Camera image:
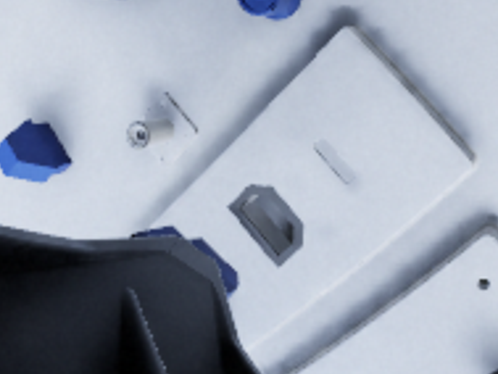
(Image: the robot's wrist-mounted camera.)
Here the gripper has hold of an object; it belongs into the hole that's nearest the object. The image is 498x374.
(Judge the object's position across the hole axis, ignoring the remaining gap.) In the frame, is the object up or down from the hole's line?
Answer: It's down from the line in the frame.

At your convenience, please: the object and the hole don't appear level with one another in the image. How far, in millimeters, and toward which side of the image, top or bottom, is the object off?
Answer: Toward the bottom, 2 mm
